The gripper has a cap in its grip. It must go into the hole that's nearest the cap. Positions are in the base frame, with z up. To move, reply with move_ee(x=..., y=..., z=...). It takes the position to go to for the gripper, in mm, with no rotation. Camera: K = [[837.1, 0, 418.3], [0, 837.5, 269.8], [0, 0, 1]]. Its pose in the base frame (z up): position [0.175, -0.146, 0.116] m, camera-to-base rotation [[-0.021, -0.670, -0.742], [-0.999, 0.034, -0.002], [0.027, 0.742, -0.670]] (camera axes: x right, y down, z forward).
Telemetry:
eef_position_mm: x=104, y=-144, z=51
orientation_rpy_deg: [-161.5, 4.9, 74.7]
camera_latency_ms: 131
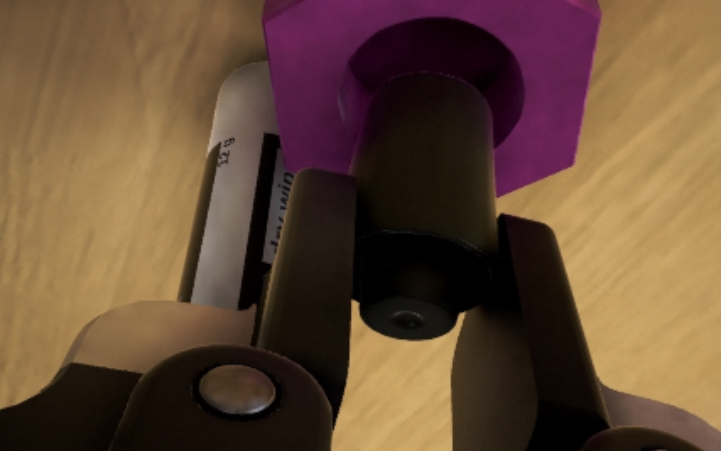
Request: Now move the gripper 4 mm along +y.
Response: move_ee(x=104, y=-140, z=51)
